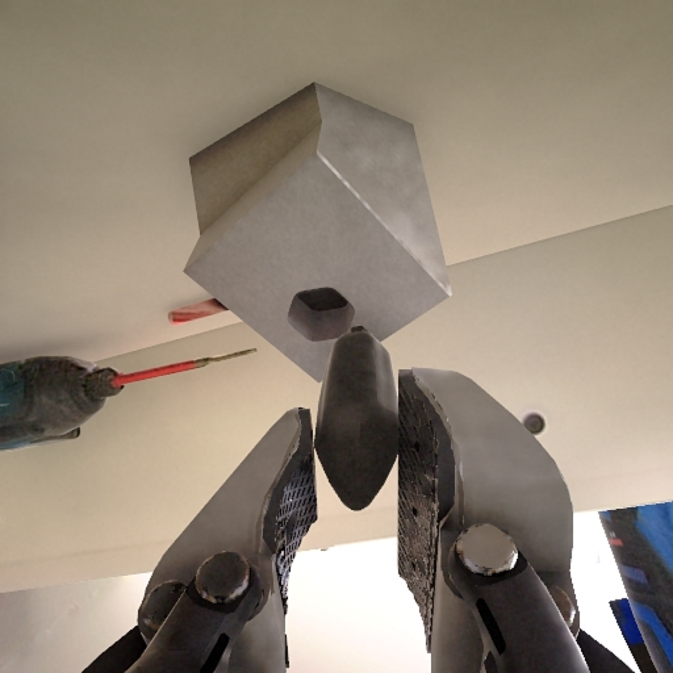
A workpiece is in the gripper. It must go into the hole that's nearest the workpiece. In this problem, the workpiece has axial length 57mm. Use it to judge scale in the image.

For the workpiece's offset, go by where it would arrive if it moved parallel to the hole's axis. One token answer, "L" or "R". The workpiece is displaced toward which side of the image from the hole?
R
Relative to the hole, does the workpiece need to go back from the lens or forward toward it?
Forward toward the lens, 2.3 mm.
